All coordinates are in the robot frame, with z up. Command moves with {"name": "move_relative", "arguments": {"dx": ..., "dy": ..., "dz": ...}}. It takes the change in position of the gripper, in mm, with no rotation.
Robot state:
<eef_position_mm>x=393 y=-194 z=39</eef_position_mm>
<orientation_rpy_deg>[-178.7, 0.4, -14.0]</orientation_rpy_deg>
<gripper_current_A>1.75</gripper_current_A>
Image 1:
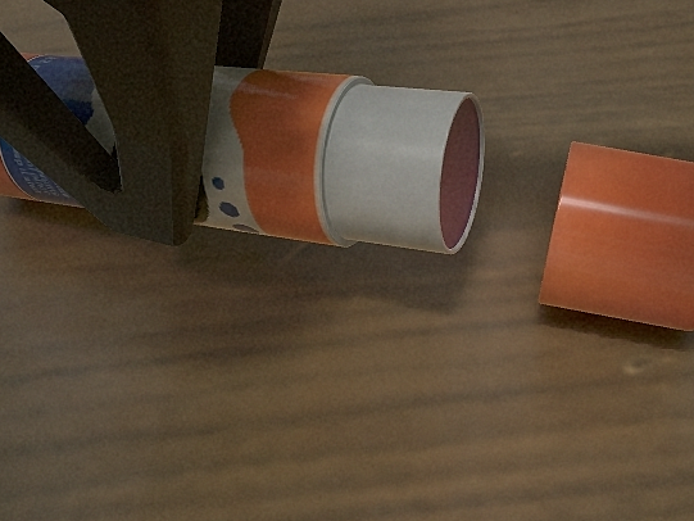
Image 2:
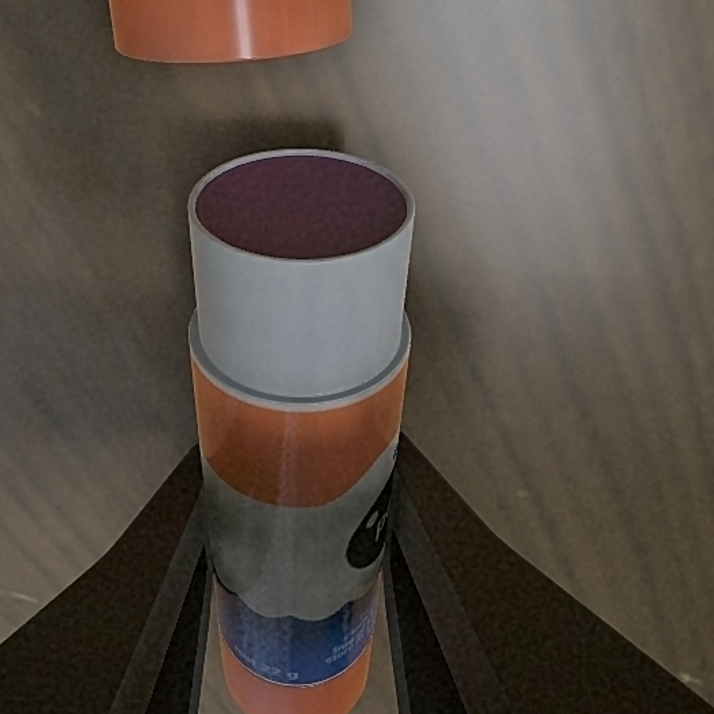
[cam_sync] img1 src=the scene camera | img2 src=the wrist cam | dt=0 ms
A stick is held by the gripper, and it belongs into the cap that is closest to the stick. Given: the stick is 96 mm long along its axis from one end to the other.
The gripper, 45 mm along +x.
{"name": "move_relative", "arguments": {"dx": 45, "dy": 0, "dz": 0}}
